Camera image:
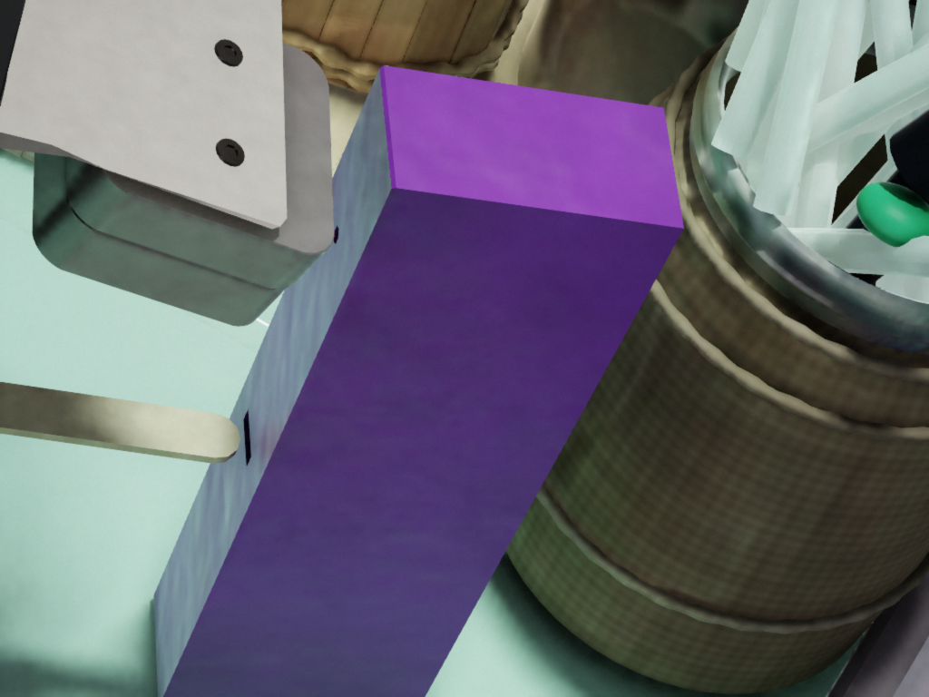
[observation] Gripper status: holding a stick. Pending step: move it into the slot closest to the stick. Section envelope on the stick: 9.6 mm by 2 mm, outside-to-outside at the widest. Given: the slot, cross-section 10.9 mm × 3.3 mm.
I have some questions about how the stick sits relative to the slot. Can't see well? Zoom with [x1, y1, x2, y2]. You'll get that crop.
[70, 370, 350, 650]
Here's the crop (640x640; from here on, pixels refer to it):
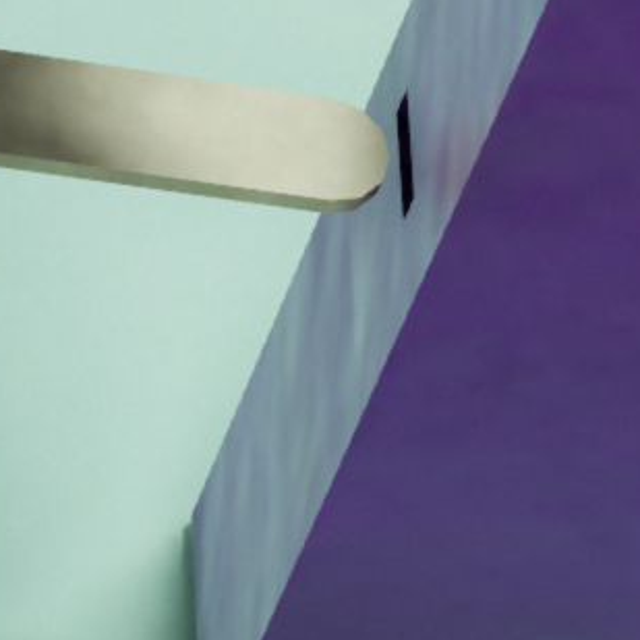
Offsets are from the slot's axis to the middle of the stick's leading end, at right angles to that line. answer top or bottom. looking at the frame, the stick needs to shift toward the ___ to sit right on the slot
top
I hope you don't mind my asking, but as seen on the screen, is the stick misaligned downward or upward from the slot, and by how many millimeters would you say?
Downward, 0.9 mm
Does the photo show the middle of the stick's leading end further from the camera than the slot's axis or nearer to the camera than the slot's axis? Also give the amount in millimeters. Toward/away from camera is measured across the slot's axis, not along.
Nearer, 3.2 mm
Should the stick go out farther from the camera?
Yes
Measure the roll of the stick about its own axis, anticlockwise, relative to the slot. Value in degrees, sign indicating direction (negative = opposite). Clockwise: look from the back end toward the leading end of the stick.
-5
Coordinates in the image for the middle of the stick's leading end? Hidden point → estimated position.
(386, 163)
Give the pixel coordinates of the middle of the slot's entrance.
(405, 154)
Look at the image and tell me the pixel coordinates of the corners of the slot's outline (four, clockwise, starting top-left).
(406, 88), (414, 197), (403, 222), (396, 112)
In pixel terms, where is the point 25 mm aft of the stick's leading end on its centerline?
(79, 119)
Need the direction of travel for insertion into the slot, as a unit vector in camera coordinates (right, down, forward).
[0.95, 0.12, 0.29]
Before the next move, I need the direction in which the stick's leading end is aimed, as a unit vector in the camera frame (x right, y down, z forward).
[0.95, 0.15, 0.29]
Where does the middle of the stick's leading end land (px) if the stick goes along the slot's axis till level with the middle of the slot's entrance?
(413, 166)
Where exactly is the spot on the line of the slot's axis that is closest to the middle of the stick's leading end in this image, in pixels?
(378, 151)
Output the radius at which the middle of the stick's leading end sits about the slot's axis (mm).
3.3 mm
